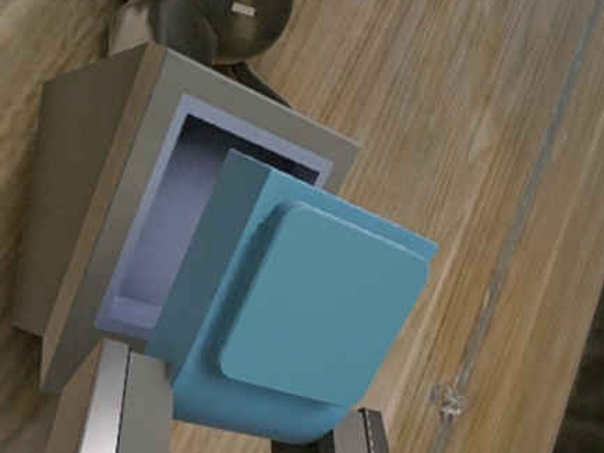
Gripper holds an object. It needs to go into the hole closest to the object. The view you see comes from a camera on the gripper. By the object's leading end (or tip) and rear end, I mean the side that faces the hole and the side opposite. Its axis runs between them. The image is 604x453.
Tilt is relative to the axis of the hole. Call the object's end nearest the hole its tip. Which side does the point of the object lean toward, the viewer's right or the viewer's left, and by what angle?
The viewer's left, 2°

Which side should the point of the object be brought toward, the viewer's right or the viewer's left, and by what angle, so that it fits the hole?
The viewer's right, 2°

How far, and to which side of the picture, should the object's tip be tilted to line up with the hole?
2° to the right

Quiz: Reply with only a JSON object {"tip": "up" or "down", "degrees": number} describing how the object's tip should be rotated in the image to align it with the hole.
{"tip": "up", "degrees": 4}

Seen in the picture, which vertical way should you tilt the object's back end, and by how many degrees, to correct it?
Down, 4°
